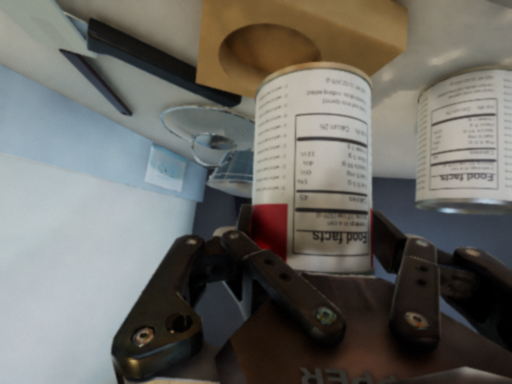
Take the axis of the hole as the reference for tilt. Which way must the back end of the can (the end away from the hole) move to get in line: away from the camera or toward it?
Toward it
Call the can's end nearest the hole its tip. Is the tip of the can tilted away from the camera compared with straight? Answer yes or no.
no
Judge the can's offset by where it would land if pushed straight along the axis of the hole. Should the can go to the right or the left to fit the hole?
It should go to the left.
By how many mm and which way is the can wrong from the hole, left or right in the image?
31.6 mm right
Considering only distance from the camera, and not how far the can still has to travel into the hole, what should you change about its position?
Move it farther from the camera
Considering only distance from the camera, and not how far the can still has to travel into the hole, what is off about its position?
It is too close to the camera
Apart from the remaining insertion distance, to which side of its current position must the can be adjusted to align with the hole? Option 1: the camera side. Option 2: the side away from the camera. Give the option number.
2
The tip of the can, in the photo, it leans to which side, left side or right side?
left
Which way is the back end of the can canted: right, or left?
It's canted right.
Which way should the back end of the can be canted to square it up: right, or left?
It should be canted left.
